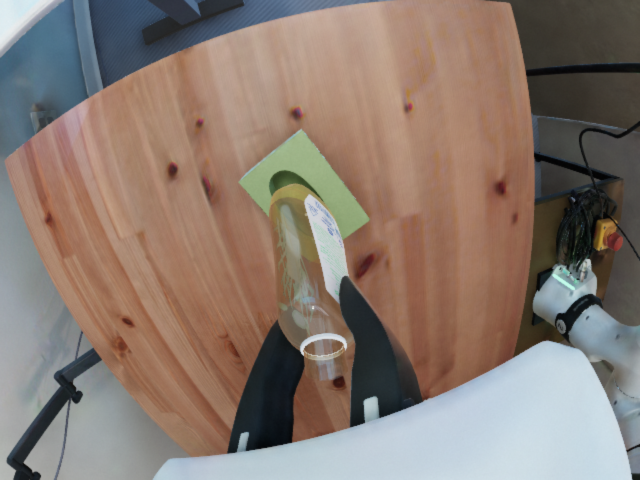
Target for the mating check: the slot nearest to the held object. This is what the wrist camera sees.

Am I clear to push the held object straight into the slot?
Not yet. Swing the held object's tail end 16 degrees nearer to the camera, pivoting on its leading end. Shift the held object 3.8 mm to the left and 1.9 mm further from the camera. Then push it straight in.
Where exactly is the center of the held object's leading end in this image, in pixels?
[306, 213]
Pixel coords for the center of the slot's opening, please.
[301, 205]
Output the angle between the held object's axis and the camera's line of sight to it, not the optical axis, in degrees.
34
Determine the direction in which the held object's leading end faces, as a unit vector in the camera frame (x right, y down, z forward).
[-0.10, -0.62, 0.77]
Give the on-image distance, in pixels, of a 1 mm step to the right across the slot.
1.1
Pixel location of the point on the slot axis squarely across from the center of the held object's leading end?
[301, 215]
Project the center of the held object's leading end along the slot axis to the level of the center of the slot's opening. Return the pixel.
[305, 203]
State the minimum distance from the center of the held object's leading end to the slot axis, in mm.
4.2
